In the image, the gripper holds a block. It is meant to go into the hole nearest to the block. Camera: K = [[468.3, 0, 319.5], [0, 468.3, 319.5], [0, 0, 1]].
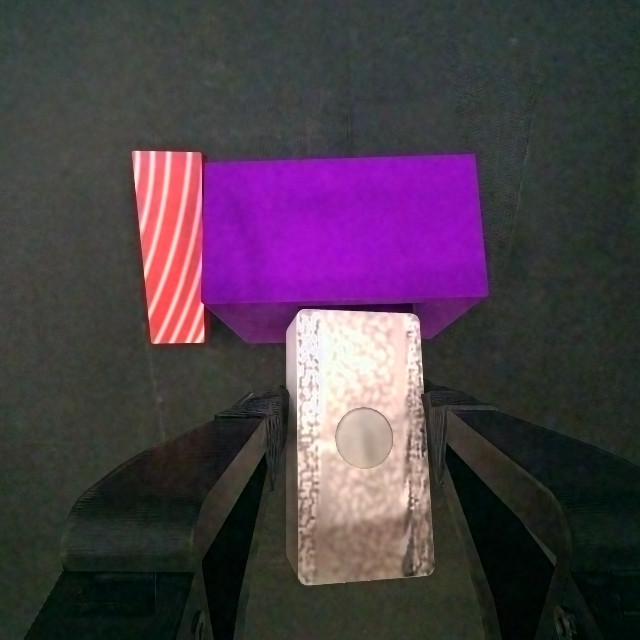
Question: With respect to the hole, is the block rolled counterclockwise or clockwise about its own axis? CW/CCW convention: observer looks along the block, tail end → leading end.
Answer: Clockwise
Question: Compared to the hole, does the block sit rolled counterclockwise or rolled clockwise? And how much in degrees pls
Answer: Clockwise, 12.8 degrees
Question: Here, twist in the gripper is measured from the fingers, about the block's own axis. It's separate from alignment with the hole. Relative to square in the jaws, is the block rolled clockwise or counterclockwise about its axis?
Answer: Clockwise
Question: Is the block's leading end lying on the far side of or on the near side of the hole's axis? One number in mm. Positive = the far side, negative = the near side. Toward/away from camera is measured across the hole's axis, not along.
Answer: -0.5
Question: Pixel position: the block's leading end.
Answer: (349, 319)
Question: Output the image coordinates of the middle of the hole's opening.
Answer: (359, 312)
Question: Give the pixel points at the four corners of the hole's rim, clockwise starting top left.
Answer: (297, 306), (427, 302), (413, 318), (302, 321)
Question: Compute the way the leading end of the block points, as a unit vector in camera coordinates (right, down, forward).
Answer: [-0.01, -0.97, 0.22]
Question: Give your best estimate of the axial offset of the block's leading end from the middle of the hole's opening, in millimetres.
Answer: 2.1 mm
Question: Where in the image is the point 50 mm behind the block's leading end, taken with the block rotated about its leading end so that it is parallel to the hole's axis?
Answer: (355, 491)
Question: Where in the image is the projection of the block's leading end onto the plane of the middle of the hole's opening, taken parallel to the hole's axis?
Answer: (349, 313)
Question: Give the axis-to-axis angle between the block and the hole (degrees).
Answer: 1.6 degrees
